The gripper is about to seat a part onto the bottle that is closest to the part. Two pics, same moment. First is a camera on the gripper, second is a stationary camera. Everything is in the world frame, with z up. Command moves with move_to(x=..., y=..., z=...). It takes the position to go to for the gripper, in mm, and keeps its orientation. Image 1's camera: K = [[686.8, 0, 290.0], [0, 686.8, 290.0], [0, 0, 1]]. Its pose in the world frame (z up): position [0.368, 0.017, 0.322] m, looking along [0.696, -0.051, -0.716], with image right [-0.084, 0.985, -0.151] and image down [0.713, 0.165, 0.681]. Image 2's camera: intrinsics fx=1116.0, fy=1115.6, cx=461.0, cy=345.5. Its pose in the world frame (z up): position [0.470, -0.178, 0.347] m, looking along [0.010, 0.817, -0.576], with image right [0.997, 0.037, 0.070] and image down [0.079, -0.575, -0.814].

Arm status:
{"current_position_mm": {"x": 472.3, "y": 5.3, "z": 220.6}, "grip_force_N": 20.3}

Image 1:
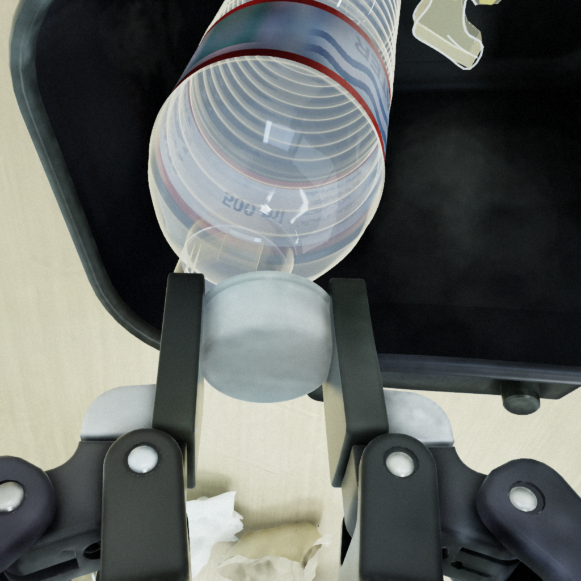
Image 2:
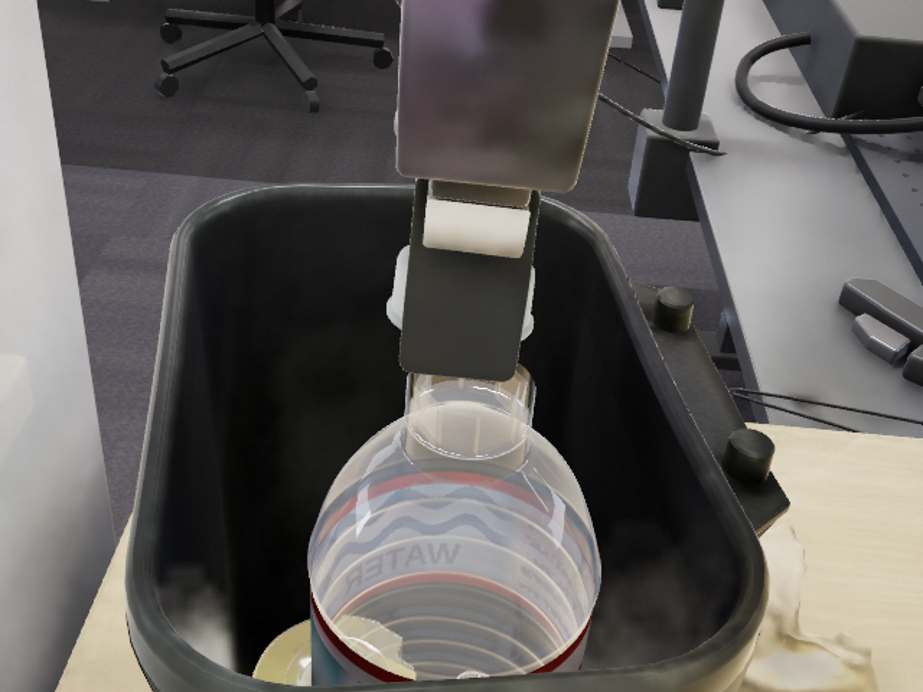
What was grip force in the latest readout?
20.3 N

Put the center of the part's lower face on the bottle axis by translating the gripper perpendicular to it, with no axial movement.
move_to(x=475.5, y=-4.8, z=220.6)
